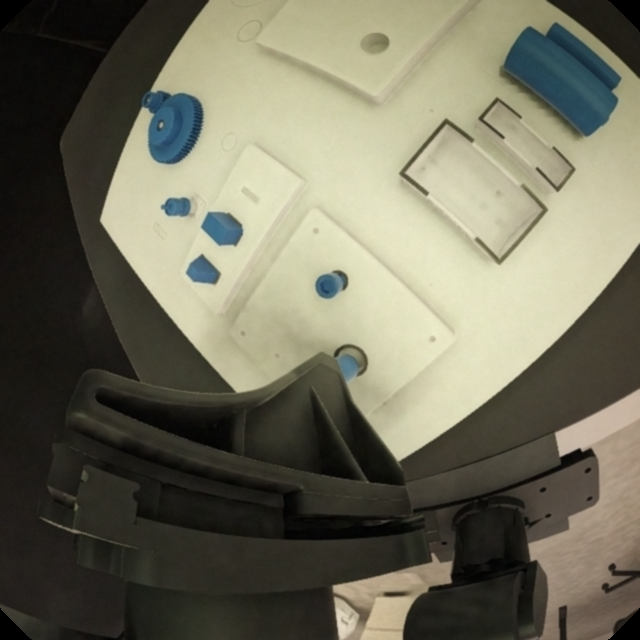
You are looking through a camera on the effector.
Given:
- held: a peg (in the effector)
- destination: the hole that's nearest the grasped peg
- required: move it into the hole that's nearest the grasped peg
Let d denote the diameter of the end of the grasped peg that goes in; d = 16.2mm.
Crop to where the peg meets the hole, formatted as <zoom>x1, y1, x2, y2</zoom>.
<zoom>300, 310, 400, 410</zoom>
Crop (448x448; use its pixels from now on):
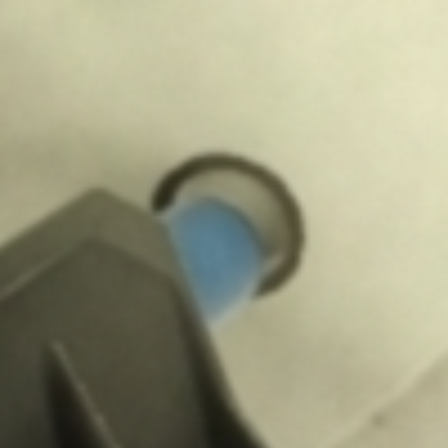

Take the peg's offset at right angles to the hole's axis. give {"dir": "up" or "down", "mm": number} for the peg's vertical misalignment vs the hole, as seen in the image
{"dir": "down", "mm": 2}

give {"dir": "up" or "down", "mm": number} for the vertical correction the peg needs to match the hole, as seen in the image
{"dir": "up", "mm": 2}

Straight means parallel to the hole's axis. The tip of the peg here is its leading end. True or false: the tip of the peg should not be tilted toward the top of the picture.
False

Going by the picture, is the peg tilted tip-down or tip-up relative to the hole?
tip-down
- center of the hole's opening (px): (227, 228)
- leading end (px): (209, 254)
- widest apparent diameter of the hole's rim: 125 px
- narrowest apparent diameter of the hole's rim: 109 px
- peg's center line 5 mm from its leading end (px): (194, 264)
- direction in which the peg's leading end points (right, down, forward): [0.47, -0.13, 0.87]
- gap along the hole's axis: 5 mm
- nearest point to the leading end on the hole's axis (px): (216, 244)
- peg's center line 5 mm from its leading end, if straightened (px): (197, 270)
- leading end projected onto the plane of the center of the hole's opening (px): (221, 238)
